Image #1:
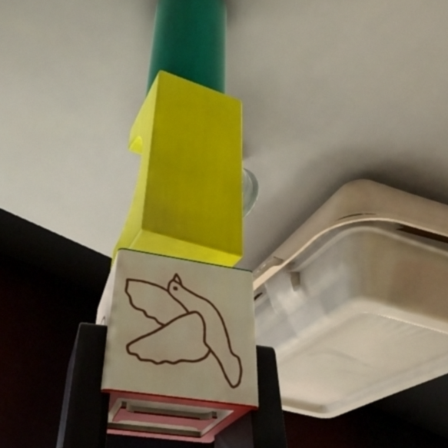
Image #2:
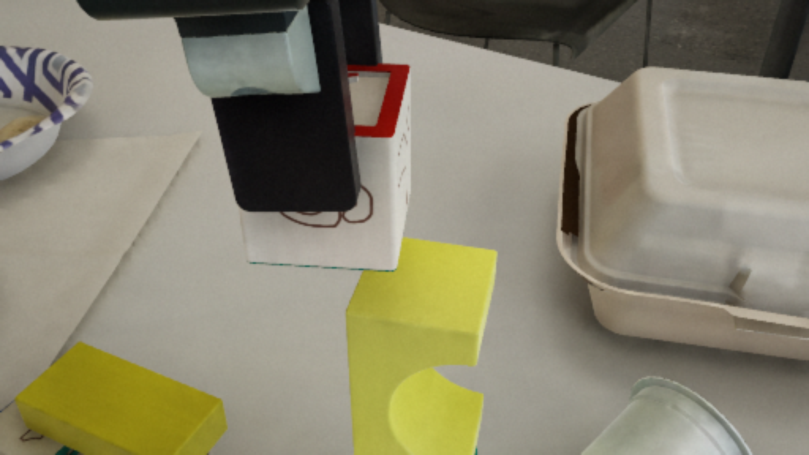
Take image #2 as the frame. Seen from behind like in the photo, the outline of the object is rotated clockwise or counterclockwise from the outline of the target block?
counterclockwise
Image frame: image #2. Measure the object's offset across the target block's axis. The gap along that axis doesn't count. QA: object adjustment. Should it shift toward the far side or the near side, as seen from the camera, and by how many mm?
Far side, 2.2 mm
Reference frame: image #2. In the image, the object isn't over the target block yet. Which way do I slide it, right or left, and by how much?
Right, 19.7 mm
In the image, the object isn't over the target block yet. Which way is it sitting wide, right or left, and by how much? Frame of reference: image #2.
Left, 19.7 mm
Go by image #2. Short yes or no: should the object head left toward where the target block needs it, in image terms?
No
